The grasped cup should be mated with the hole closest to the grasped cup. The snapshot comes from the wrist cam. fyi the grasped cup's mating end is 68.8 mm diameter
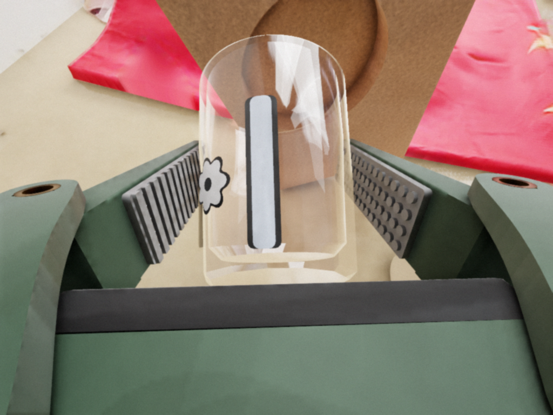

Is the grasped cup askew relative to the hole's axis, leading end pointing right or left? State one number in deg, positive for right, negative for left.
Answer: +9
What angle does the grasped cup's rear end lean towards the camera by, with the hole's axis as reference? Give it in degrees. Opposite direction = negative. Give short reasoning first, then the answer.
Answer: If it were straight, the grasped cup would be seen about 40° from end-on
It's seen about 54° from end-on
Its rear end leans 54 - 40 = 14° away from the camera, so its leading end points towards the camera
Final answer: -14
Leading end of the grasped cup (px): (272, 99)
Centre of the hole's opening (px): (312, 78)
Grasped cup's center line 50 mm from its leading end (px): (275, 197)
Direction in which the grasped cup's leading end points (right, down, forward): [-0.03, -0.99, 0.15]
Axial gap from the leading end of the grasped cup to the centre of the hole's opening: 13.2 mm
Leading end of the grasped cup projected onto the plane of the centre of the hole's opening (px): (269, 82)
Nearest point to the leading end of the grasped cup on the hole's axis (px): (317, 95)
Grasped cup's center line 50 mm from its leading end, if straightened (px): (287, 186)
